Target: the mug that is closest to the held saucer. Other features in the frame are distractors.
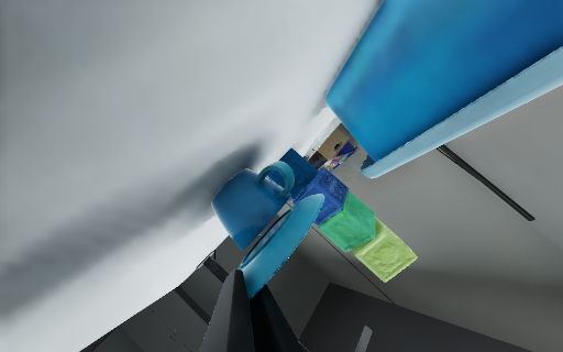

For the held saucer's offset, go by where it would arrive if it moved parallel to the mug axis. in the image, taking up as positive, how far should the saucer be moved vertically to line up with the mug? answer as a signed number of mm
+7.9 mm
